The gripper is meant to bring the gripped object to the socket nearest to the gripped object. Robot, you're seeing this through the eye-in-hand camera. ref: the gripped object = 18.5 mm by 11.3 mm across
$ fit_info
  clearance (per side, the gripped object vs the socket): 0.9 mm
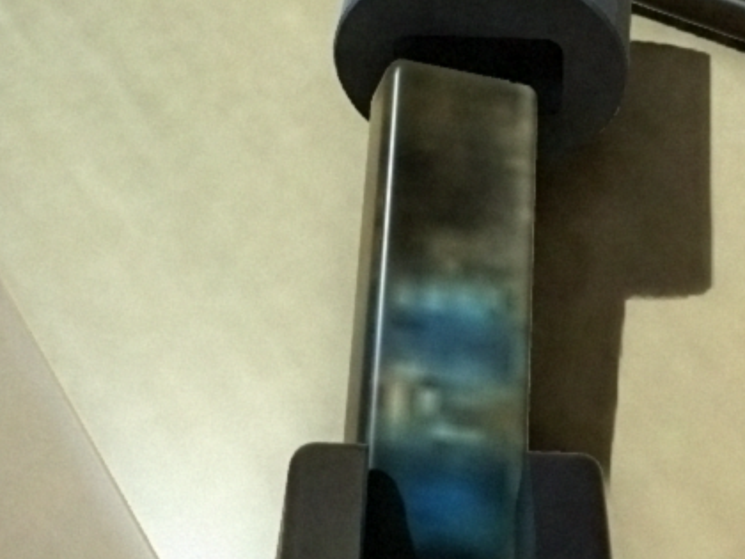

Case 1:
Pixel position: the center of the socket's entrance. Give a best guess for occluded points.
(479, 76)
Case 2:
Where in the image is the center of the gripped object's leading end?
(454, 88)
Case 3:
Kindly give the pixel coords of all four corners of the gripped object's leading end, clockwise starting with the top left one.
(391, 50), (541, 81), (510, 122), (369, 95)
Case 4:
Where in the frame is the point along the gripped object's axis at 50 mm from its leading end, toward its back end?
(430, 506)
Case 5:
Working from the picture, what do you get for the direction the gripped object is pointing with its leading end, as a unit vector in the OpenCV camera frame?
[0.04, -0.94, 0.33]
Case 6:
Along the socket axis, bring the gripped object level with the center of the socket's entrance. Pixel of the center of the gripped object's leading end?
(456, 75)
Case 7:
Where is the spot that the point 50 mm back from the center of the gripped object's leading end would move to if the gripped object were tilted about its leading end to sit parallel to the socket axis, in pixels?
(394, 471)
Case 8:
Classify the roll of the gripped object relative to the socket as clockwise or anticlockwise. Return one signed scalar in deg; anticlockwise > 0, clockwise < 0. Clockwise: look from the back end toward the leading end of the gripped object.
-23
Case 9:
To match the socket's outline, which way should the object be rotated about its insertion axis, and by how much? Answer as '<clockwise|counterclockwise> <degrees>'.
counterclockwise 23
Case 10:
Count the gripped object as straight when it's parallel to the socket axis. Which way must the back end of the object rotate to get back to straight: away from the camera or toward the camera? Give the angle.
Toward the camera, 13°
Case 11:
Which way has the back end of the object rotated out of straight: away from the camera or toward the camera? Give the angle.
Away from the camera, 13°
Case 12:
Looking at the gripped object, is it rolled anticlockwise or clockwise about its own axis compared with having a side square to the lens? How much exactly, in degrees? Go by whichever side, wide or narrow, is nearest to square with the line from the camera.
clockwise, 15 degrees
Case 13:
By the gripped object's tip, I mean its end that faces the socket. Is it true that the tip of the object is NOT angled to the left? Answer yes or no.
no
